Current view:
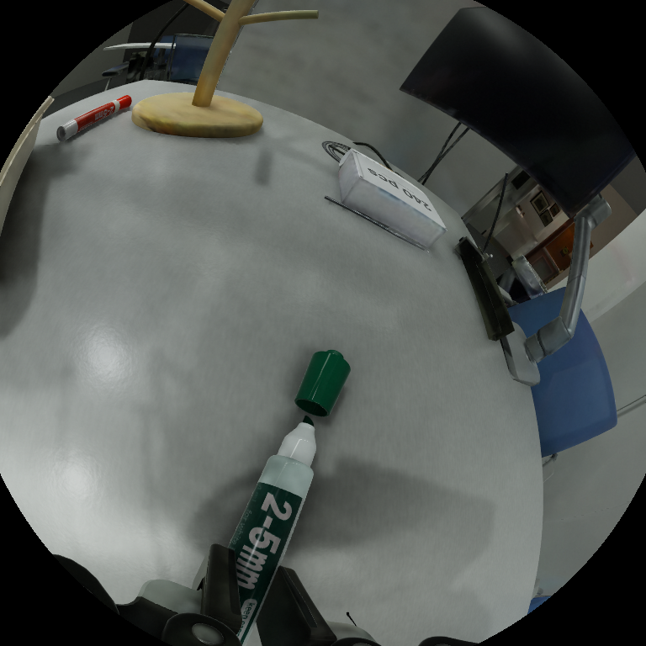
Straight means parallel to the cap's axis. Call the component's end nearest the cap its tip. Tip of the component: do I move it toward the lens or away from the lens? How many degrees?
Toward the lens, 9°
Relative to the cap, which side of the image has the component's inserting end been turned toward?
Left
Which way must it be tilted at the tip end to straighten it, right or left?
right
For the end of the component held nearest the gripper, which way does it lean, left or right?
right
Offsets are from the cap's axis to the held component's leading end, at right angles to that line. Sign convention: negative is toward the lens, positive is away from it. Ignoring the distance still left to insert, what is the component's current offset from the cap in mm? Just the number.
2.6
